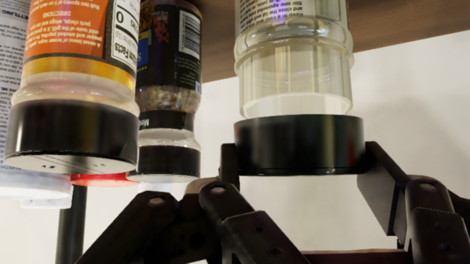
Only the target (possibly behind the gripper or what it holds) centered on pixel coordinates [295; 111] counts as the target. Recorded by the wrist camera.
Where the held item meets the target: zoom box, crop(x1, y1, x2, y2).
crop(170, 0, 400, 230)
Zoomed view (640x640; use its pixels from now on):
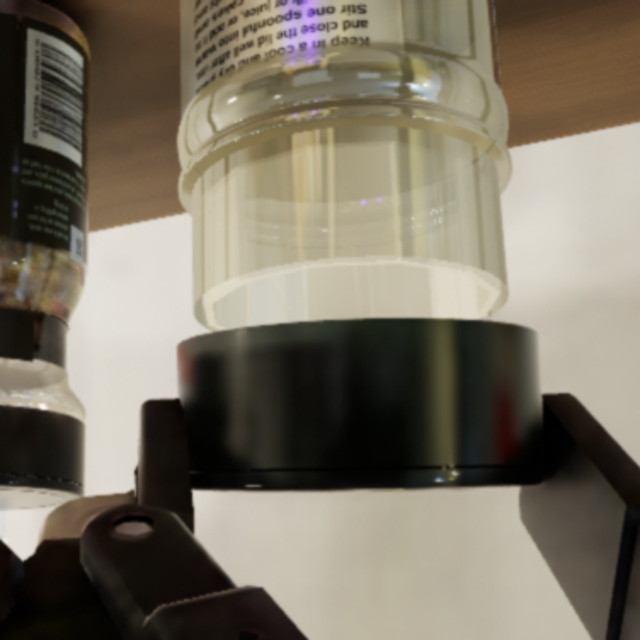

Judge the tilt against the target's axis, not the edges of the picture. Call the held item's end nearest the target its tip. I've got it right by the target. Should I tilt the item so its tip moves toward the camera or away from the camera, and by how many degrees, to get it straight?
Tip away from the camera, 9°

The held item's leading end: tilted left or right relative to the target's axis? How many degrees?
right, 1 degree

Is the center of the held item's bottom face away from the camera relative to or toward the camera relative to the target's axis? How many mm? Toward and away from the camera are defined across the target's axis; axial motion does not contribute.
toward, 9.7 mm

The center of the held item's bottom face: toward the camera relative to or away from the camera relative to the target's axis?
toward

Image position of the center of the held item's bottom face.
[353, 342]

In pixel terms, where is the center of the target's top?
[347, 309]

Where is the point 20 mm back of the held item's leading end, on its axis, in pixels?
[357, 472]

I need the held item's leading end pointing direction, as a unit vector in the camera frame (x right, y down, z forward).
[-0.02, -1.00, 0.09]

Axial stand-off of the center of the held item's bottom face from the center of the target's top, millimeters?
8.1 mm

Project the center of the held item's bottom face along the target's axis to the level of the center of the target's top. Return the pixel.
[350, 291]
